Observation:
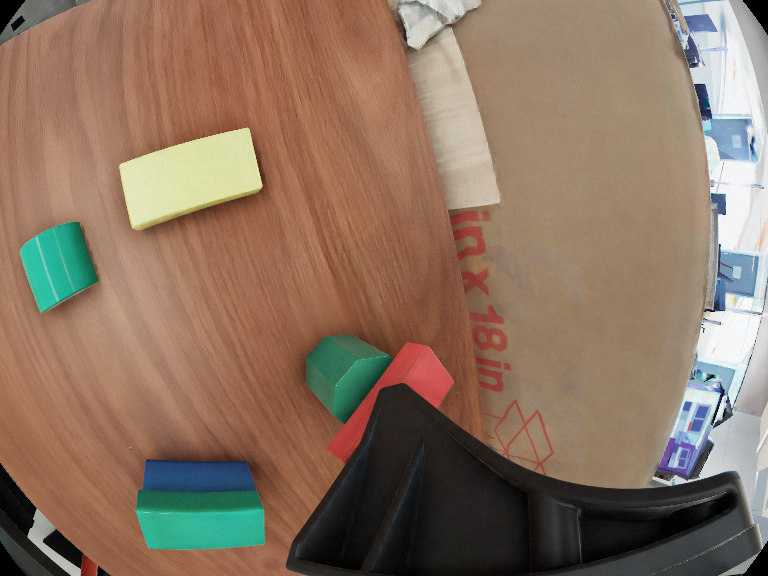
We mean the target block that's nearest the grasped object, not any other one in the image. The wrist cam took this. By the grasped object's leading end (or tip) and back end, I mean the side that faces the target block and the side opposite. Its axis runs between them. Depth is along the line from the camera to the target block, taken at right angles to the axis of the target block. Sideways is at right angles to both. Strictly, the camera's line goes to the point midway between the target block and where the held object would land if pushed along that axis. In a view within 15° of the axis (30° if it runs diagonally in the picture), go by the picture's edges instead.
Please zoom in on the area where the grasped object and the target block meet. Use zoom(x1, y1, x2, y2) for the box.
zoom(310, 340, 490, 520)
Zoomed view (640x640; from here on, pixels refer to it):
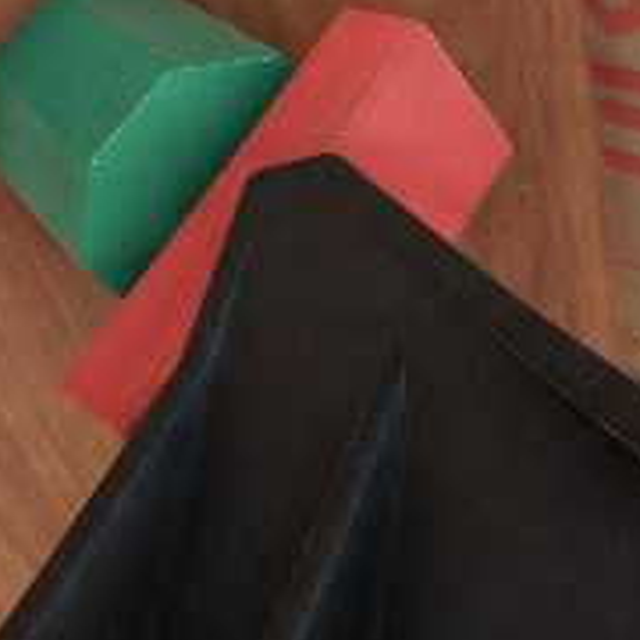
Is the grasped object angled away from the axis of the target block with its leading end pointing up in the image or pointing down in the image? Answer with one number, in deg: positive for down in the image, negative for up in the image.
+9
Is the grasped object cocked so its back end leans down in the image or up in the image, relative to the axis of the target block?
Up
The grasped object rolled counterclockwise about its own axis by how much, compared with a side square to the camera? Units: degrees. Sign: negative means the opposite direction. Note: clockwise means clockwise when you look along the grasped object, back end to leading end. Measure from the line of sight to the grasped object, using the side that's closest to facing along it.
-13
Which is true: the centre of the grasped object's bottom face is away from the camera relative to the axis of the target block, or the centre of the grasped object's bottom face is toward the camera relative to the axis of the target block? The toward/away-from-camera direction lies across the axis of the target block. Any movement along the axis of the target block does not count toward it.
Away
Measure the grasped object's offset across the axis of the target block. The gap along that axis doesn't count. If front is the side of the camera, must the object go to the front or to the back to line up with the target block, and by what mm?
To the front, 6 mm.
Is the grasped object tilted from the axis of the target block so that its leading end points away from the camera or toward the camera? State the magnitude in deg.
0°
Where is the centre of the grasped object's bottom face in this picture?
[267, 248]
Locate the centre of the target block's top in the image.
[220, 195]
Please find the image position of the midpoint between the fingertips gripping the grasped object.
[358, 228]
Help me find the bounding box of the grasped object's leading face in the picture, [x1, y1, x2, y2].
[52, 3, 439, 476]
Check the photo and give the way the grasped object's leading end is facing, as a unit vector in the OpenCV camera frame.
[-0.62, -0.01, 0.78]
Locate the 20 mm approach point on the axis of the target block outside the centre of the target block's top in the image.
[306, 262]
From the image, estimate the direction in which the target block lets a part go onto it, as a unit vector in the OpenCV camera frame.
[-0.53, -0.13, 0.84]
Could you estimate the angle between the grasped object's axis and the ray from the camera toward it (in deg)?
44°
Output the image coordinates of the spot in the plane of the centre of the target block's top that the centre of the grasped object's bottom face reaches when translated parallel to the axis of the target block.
[239, 226]
